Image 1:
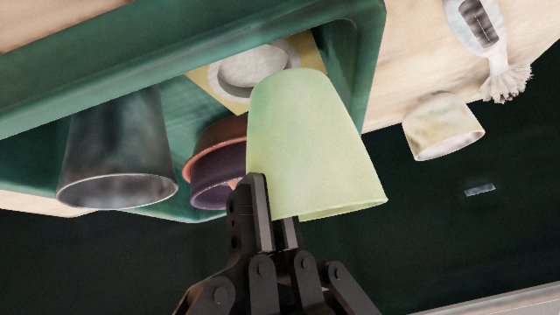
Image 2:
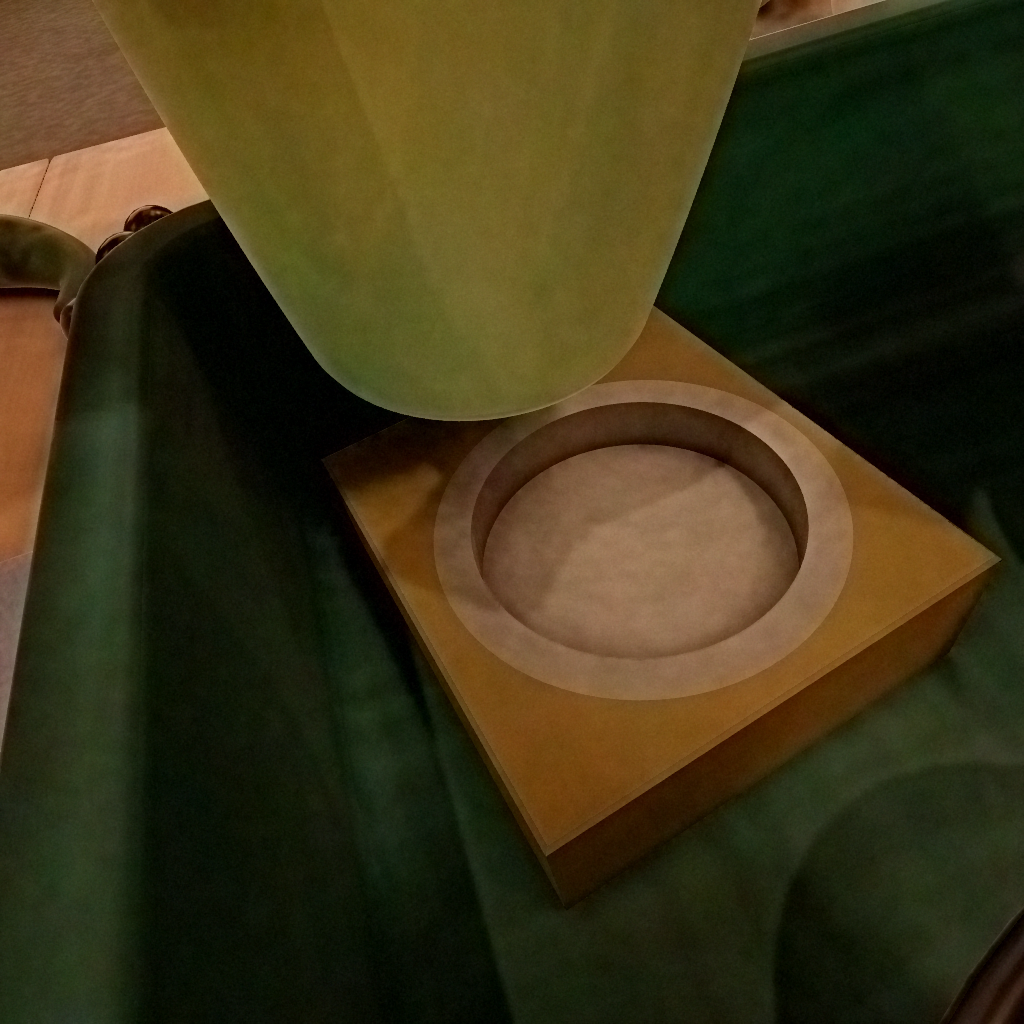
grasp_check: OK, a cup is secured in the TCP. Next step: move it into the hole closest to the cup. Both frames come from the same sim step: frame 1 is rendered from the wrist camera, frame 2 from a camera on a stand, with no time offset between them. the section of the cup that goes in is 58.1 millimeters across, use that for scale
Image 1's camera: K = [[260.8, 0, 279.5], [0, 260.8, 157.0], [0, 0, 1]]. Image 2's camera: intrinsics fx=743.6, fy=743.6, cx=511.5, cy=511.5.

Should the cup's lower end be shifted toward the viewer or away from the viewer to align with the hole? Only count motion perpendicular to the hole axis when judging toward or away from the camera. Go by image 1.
away

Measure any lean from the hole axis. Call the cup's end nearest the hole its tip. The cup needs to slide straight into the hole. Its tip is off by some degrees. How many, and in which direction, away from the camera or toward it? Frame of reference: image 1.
4.7 degrees, toward the camera.

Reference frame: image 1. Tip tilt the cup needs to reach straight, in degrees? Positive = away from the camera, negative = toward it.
+4.7°

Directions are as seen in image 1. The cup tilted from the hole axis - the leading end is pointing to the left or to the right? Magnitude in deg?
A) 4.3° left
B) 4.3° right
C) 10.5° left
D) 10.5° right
B

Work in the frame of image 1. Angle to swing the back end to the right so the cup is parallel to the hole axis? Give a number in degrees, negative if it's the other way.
4.3
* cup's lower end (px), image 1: (289, 91)
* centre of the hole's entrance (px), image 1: (255, 74)
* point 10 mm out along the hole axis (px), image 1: (258, 84)
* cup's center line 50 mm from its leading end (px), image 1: (304, 162)
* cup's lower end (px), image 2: (477, 308)
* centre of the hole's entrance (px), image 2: (632, 512)
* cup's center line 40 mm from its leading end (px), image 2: (446, 23)
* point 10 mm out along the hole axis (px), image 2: (631, 473)
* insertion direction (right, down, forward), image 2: [0.15, 0.65, 0.75]
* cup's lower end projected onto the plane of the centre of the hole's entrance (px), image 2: (511, 465)
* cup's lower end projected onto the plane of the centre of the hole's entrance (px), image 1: (276, 50)
